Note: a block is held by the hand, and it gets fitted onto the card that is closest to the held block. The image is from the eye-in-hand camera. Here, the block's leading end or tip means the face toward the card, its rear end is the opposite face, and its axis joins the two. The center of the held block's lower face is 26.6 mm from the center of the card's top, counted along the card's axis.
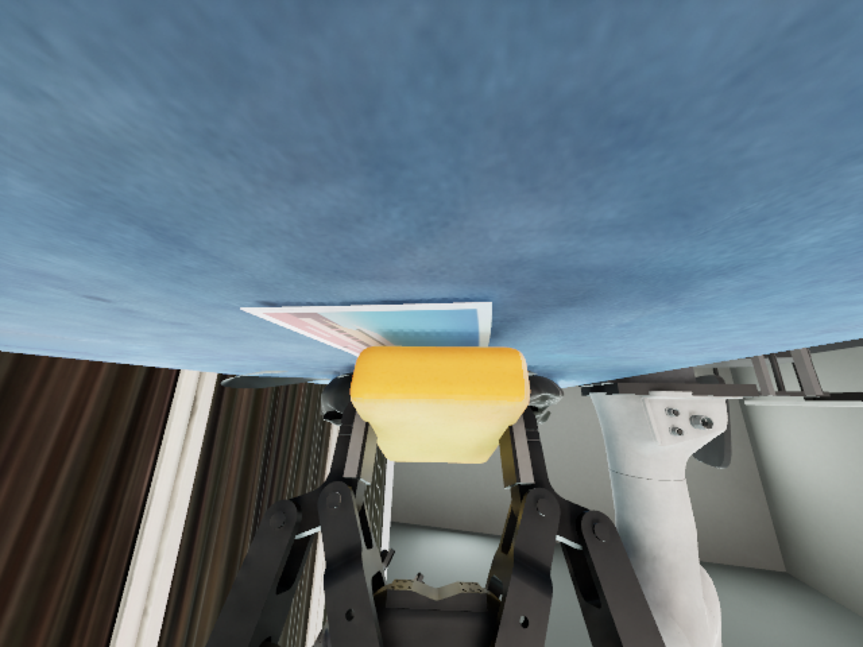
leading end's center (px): (438, 393)
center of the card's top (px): (406, 345)
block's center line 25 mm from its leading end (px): (437, 438)
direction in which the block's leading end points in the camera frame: [0.02, -0.79, 0.61]
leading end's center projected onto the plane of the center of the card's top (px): (438, 347)
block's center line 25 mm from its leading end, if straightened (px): (437, 440)

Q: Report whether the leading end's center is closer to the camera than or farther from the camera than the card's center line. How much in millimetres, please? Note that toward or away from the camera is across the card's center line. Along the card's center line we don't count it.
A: Hard to tell from this view: somewhere between 10.0 mm closer and 7.0 mm farther. A closer look or another angle would help.

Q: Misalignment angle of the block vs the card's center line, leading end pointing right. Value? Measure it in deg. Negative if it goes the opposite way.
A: 1

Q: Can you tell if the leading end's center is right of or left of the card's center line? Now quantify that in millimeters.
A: right, 19.3 mm

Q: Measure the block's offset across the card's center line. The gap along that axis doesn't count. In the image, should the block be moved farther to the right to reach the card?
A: No

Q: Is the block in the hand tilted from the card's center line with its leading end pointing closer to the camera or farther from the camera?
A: farther

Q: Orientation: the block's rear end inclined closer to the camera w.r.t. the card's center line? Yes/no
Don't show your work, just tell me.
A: yes

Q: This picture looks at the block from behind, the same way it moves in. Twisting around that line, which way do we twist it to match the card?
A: Counterclockwise.
